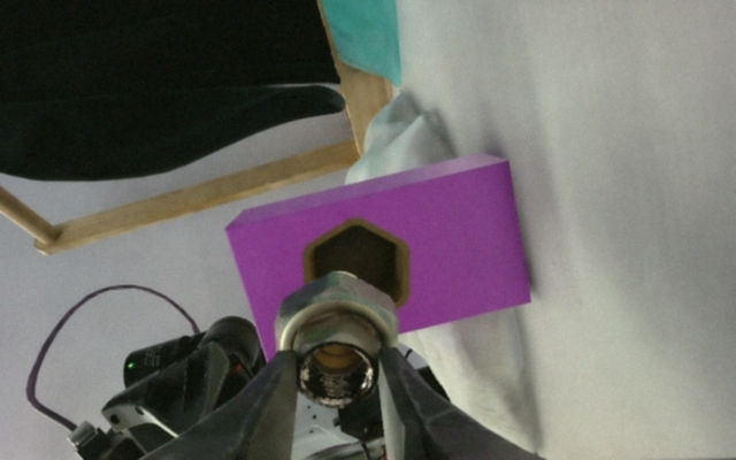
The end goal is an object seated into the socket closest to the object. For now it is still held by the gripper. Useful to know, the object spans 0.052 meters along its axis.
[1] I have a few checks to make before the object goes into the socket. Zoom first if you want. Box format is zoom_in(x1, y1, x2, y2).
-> zoom_in(190, 160, 450, 420)
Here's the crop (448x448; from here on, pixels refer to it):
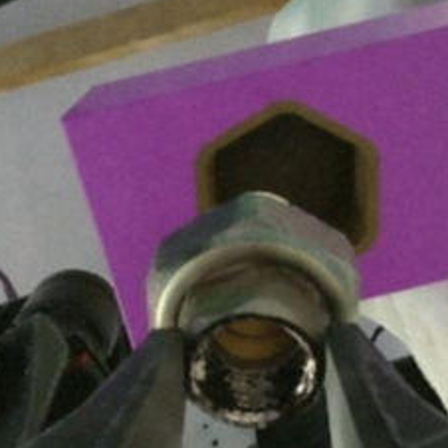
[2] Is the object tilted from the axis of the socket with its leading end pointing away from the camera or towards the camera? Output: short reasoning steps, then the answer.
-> If it were straight, the object would be seen about 21° from end-on
It's seen about 29° from end-on
Its rear end leans 29 - 21 = 8° away from the camera, so its leading end points towards the camera
Answer: towards
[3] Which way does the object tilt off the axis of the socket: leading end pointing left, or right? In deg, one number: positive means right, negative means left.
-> 1
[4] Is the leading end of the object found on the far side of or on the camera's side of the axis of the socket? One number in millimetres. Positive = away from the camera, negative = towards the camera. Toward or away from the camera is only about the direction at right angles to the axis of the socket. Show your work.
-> Leading end at [257, 227], socket at [288, 198]
Gap along the axis ≈ 27.2 mm
Pushed straight in, it lands at [258, 190]
Its miss has a component of 9.8 px towards the camera
Scale that way ≈ 3.59 px/mm
Offset = 9.8 / 3.59 = 2.7 mm
Answer: -2.7
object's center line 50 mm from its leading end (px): [253, 365]
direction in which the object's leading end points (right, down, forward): [-0.04, -0.36, 0.93]
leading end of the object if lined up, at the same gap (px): [292, 236]
